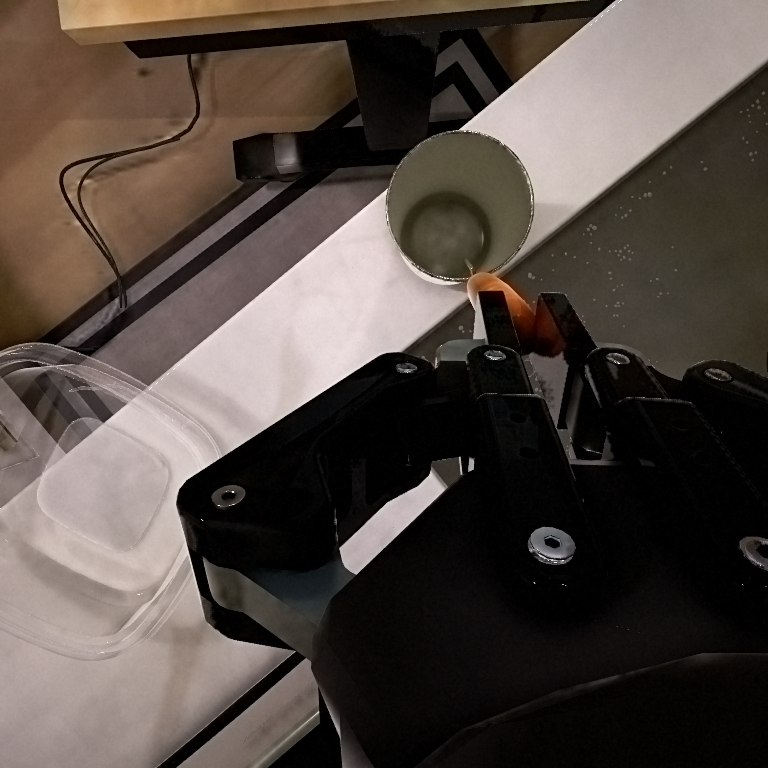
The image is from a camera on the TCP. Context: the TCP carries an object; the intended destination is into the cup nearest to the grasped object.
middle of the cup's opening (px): [459, 206]
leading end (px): [472, 274]
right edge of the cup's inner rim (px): [531, 206]
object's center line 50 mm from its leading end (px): [489, 295]
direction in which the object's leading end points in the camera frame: [0.02, -0.33, 0.94]
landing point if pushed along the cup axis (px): [472, 275]
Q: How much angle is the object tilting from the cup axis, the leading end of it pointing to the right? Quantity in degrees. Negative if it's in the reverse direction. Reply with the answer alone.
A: -1
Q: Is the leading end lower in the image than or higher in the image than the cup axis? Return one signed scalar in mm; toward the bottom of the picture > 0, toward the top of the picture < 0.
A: 30.2
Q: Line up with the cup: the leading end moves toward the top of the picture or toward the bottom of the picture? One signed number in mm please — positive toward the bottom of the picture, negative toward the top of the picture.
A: -30.2
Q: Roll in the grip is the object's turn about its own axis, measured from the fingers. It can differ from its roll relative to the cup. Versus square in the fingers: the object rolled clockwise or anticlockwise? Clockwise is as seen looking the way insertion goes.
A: anticlockwise
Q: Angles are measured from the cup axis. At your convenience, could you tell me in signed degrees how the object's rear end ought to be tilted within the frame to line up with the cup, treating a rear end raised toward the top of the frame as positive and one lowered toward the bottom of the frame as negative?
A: +14°
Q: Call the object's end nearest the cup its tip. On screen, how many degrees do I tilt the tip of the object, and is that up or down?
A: 14°, down
